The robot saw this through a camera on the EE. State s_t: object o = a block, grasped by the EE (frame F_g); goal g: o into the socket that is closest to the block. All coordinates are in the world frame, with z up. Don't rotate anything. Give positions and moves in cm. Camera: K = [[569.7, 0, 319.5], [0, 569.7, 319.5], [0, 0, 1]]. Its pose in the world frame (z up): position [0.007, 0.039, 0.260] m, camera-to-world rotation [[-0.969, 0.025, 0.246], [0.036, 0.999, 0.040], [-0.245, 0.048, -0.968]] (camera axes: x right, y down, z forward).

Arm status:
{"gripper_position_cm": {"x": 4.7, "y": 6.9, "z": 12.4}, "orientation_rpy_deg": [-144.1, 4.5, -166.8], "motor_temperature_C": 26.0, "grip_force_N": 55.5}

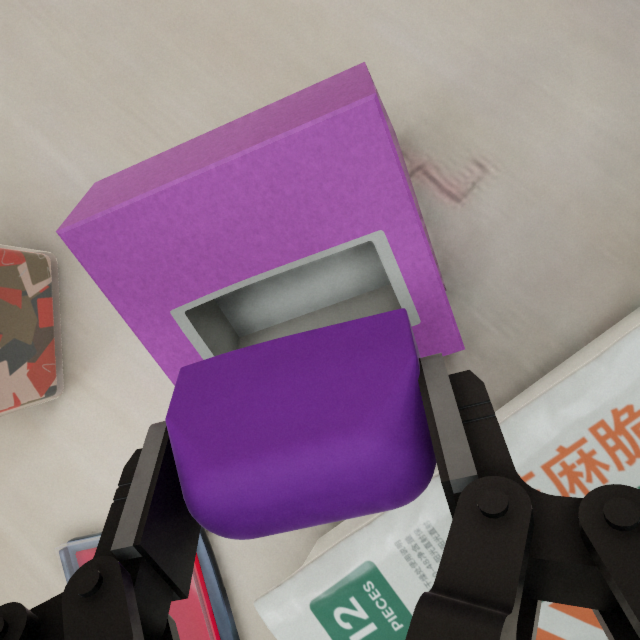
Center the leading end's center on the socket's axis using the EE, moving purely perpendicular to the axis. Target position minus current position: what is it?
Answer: {"x": 0.4, "y": 0.3, "z": -0.1}
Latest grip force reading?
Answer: 55.5 N
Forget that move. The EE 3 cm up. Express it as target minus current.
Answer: {"x": 0.0, "y": 0.0, "z": 3.0}
